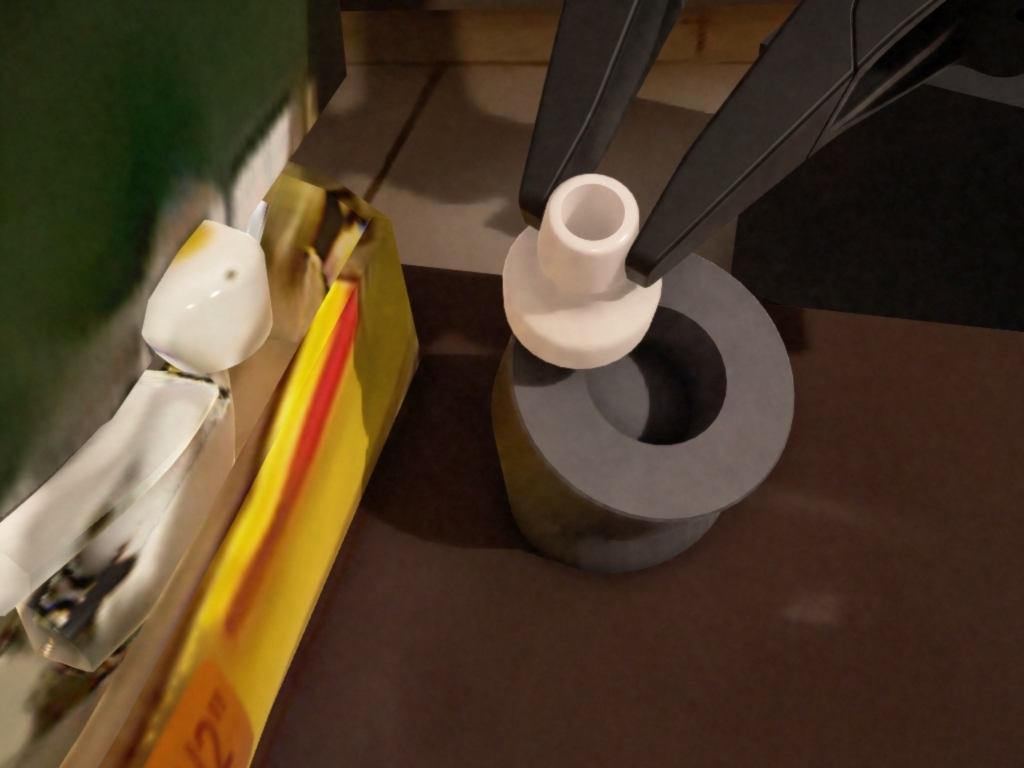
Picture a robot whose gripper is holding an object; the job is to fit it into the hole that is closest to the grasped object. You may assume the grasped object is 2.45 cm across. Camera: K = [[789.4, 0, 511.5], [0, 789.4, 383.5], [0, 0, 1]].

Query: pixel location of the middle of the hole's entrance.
(656, 373)
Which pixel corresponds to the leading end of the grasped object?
(578, 299)
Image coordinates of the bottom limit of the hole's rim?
(660, 445)
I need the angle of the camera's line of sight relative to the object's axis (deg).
24°
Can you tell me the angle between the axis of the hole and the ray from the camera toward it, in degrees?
27°
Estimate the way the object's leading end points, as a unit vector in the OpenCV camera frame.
[0.02, 0.30, 0.95]
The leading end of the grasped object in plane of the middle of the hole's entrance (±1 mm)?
No
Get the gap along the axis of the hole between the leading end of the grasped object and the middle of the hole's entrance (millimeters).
10.2 mm
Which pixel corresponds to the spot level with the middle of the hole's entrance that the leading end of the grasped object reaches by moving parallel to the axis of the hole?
(565, 323)
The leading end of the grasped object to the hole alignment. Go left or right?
Right
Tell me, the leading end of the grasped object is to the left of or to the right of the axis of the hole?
Left
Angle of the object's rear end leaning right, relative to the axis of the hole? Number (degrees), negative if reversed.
-10
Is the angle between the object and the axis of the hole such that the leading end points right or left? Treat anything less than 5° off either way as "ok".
Right
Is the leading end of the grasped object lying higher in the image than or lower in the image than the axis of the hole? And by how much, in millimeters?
Higher, 8.4 mm
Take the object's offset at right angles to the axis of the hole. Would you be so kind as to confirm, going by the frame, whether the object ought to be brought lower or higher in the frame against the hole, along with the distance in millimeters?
Lower, 8.4 mm
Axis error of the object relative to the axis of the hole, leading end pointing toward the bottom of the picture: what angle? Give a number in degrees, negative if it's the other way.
-1
